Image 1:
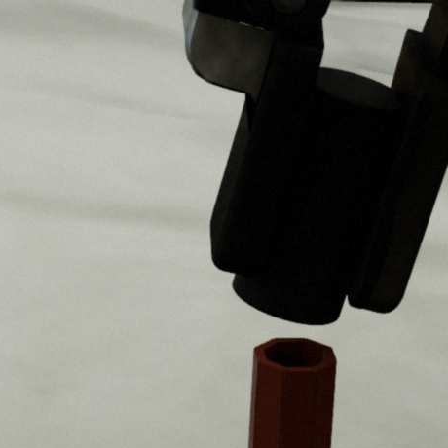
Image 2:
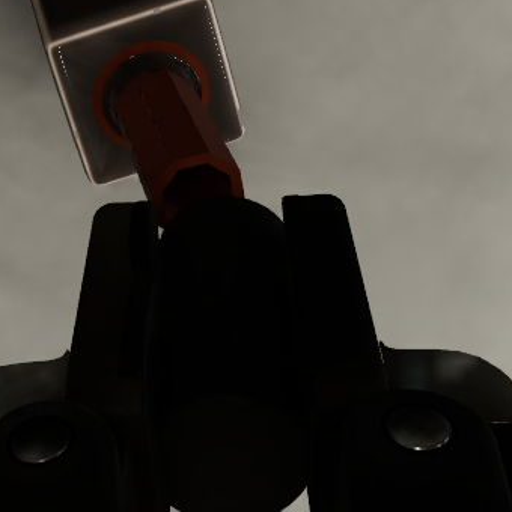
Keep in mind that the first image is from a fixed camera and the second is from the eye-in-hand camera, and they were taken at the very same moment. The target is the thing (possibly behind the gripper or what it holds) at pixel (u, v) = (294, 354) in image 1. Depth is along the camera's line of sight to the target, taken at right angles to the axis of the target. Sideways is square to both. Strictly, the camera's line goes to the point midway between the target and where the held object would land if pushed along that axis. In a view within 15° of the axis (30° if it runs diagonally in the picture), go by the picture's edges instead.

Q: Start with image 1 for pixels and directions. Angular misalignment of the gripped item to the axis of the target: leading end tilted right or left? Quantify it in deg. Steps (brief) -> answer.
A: Leading end at (285, 301)
30 mm back along its center line: (345, 118)
If it were straight, that would be at (296, 114)
The difference has a component of 49.0 px right
At about 6.84 px/mm, that's 49.0 / 6.84 = 7.2 mm
Its tail end leans asin(7.2 / 30) = 14° that way, so its leading end points left
So: Left, 14°

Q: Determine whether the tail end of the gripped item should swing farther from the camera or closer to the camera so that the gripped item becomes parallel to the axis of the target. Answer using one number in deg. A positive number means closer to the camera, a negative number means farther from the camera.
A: +4

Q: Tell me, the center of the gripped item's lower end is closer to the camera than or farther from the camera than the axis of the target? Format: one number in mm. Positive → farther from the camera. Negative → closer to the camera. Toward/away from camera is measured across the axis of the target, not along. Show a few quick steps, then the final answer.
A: Image 1: leading end at (285, 301), target at (294, 354)
Image 2: leading end at (226, 252), target at (198, 197)
Let g be the gap along the axis, d the offset away from image 1's camera, and s the offset to the right in image 1
s ≈ -1.9 mm
In image 1 it looks 7.9 mm out along the axis: 0.91 g + 0.41 d = 7.9
In image 2 it looks 7.6 mm out along the axis: 0.52 g + 0.79 d - 0.32 s = 7.6
Solving: g = 6.7 mm, d = 4.5 mm
So: +4.5

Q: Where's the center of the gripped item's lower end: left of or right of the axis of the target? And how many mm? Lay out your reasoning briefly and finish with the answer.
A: Leading end at (285, 301), target at (294, 354)
Gap along the axis ≈ 6.6 mm
Pushed straight on, it lands at (282, 341)
Its miss has a component of 12.9 px left
Scale that way ≈ 6.64 px/mm
Offset = 12.9 / 6.64 = 1.9 mm
So: Left, 1.9 mm

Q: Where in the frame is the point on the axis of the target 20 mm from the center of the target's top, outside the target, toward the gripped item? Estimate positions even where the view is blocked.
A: (302, 231)

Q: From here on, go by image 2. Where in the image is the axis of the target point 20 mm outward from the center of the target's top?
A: (238, 282)

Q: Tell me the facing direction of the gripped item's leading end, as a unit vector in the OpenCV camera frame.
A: [0.05, -0.41, 0.91]

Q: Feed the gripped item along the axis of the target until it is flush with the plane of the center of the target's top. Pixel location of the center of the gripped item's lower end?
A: (213, 225)
